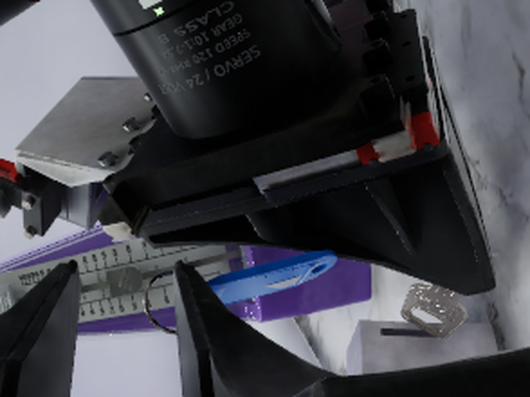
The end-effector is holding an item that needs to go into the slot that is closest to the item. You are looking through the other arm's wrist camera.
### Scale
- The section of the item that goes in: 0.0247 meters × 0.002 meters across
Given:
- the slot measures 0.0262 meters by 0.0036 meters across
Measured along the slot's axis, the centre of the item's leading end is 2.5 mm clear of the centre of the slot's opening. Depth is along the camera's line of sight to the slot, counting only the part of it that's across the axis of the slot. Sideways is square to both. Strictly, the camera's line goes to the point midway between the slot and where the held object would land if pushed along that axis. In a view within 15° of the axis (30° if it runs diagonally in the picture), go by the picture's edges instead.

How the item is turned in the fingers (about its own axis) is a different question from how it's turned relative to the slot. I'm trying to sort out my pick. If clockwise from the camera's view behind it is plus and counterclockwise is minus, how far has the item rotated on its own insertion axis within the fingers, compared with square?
20.1°
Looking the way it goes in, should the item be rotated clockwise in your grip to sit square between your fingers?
No
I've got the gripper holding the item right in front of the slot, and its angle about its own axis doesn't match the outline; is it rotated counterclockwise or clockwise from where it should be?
It's rotated 29.0° clockwise from where it should be.
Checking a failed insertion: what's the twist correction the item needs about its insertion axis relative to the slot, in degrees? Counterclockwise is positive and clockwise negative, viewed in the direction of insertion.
29.0°
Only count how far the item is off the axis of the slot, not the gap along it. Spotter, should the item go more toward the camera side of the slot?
Yes
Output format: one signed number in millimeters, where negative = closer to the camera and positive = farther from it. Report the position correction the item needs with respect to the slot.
-2.7
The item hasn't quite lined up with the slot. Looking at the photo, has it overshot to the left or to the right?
It has overshot to the right.
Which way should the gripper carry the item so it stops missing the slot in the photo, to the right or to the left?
It should carry it to the left.
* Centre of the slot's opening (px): (411, 332)
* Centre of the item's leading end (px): (421, 327)
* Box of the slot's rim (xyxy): [380, 328, 441, 337]
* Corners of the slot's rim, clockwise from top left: (380, 328), (440, 330), (441, 337), (381, 335)
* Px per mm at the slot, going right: 2.4
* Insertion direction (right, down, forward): [0.04, 0.82, 0.57]
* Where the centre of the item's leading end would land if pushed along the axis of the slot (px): (419, 331)
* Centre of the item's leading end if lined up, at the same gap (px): (413, 329)
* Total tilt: 5.6°
